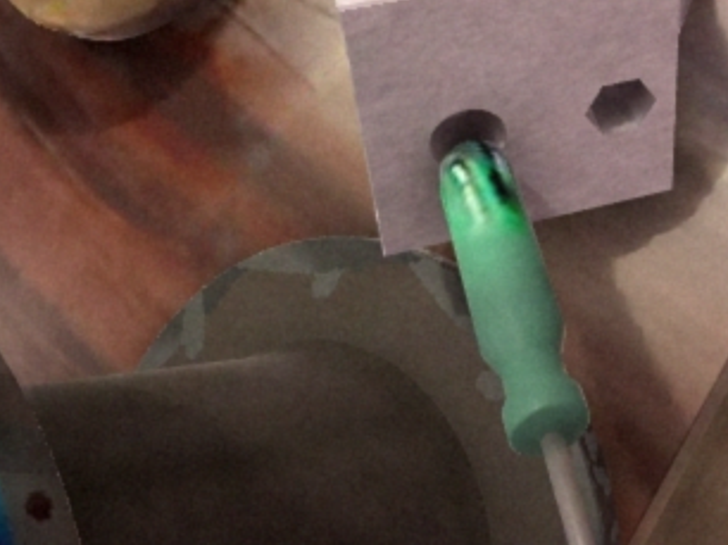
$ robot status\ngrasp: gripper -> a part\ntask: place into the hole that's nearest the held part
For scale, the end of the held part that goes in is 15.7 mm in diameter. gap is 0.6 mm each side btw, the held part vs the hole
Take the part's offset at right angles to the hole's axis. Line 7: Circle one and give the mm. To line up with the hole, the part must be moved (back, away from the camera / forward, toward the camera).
Forward, toward the camera, 3.0 mm

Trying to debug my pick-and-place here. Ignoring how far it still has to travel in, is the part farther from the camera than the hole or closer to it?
Farther
